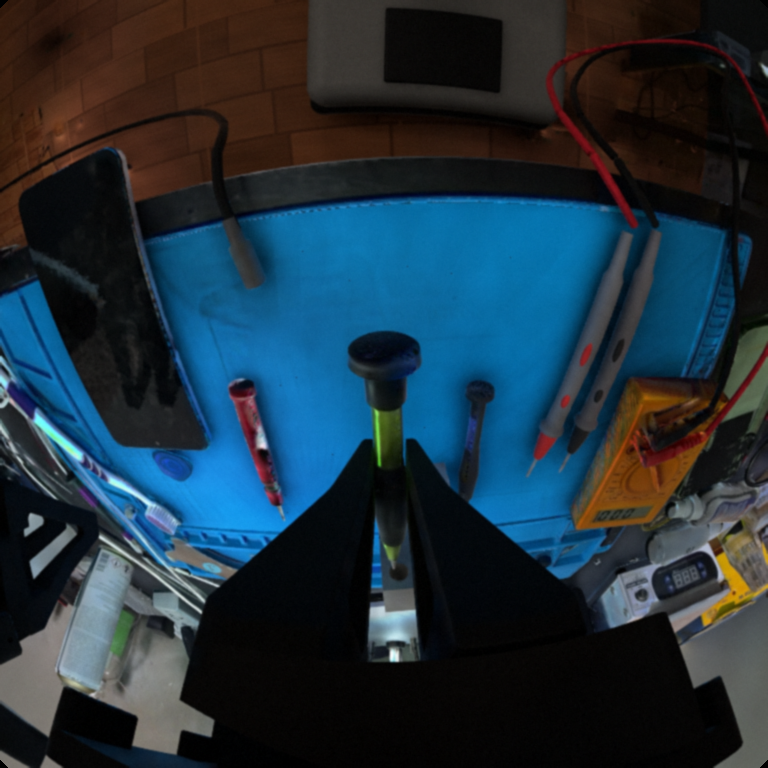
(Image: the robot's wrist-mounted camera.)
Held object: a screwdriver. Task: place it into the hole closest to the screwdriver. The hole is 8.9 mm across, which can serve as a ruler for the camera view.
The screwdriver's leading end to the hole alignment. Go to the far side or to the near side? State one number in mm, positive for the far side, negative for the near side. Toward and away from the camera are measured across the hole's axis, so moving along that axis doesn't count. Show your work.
Leading end at (394, 568), hole at (398, 571)
Gap along the axis ≈ 3.2 mm
Pushed straight in, it lands at (394, 571)
Its miss has a component of 0.9 px to the far side
Scale that way ≈ 1.94 px/mm
Offset = 0.9 / 1.94 = 0.5 mm
=> -0.5

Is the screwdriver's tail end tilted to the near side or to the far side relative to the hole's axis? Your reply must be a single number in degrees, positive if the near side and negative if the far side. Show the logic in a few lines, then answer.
If it were straight, the screwdriver would be seen about 26° from end-on
It's seen about 27° from end-on
Its tail end leans 27 - 26 = 1° to the far side, so its leading end points to the near side
=> -1

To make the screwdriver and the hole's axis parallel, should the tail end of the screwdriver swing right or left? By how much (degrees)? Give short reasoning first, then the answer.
Leading end at (394, 568)
50 mm back along its center line: (390, 502)
If it were straight, that would be at (390, 504)
The difference has a component of 0.5 px right
At about 2.96 px/mm, that's 0.5 / 2.96 = 0.2 mm
Its tail end leans asin(0.2 / 50) = 0° that way
=> 0 deg

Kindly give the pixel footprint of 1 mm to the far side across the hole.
1.9
